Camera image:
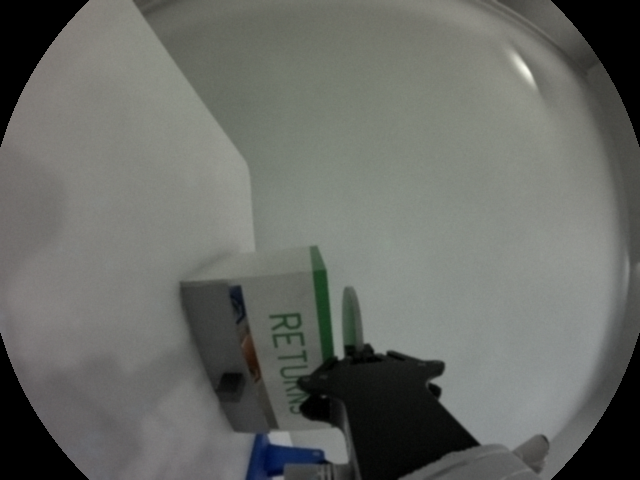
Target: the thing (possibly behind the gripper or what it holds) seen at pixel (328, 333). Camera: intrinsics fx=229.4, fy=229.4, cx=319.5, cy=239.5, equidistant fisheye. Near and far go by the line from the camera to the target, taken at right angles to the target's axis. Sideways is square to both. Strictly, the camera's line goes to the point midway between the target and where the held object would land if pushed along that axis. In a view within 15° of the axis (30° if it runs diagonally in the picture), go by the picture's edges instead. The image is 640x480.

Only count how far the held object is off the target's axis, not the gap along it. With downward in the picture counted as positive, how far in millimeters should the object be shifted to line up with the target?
-7.1 mm

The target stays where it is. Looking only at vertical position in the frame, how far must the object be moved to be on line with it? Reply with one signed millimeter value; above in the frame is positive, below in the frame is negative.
+7.1 mm

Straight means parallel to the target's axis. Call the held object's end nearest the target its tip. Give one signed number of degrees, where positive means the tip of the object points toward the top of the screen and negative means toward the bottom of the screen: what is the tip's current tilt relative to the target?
4.2

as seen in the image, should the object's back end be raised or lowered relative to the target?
it should be raised.

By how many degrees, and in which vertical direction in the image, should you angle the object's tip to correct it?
4.2° down
